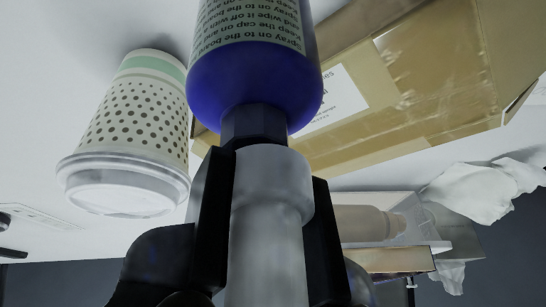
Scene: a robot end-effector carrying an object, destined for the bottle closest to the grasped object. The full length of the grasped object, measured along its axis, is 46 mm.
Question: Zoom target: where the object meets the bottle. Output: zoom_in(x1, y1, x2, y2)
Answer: zoom_in(130, 47, 390, 307)
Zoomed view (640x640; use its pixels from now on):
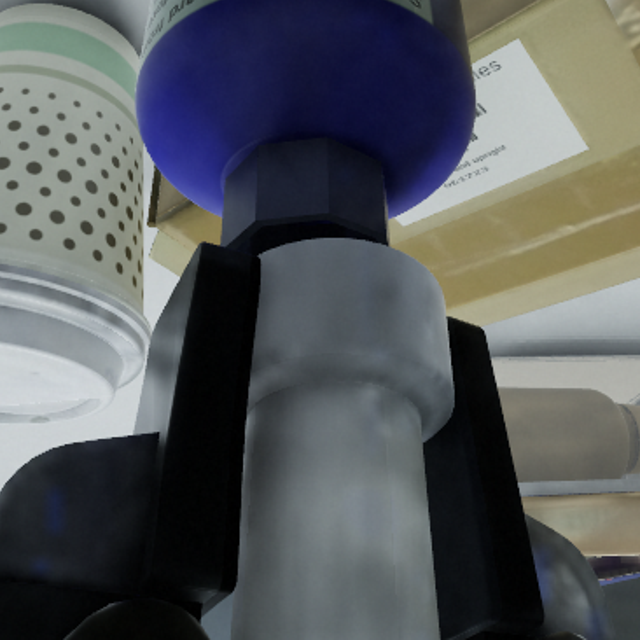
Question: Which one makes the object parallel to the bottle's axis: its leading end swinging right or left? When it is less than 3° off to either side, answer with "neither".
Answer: neither
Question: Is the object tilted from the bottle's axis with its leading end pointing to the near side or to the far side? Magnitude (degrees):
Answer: far side, 12°
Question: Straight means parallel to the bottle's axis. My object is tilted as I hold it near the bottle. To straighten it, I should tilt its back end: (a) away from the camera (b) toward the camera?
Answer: a
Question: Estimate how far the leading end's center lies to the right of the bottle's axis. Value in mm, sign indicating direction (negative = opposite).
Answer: 3.0
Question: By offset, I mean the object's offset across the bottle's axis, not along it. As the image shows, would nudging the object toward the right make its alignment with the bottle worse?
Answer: Yes
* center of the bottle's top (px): (309, 260)
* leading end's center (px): (332, 311)
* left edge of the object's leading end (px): (219, 312)
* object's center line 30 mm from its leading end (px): (335, 552)
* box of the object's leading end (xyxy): [220, 234, 443, 370]
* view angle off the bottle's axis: 61°
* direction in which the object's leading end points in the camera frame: [-0.03, -0.76, 0.65]
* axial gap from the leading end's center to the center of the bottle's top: 7.6 mm
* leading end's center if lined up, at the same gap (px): (309, 311)
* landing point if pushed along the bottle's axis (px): (331, 260)
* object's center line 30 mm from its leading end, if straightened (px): (339, 564)
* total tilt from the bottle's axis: 12°
